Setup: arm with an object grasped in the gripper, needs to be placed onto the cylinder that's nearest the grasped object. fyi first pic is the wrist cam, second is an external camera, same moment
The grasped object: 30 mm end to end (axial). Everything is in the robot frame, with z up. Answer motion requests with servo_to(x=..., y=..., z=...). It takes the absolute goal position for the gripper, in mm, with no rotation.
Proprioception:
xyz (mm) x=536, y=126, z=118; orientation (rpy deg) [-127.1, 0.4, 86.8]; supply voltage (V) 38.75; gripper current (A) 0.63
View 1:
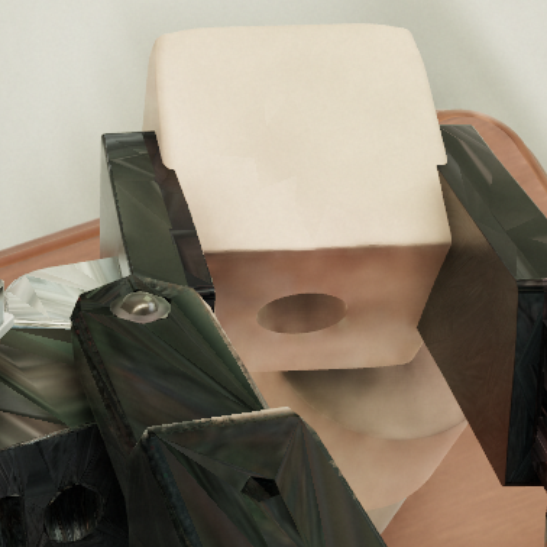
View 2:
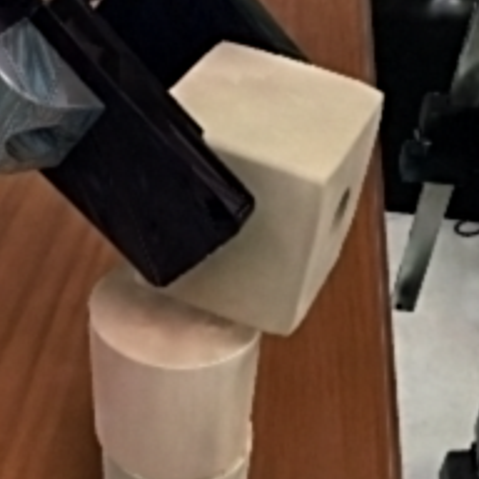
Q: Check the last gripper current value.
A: 0.63 A
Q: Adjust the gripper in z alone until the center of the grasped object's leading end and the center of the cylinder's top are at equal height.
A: servo_to(x=536, y=126, z=116)
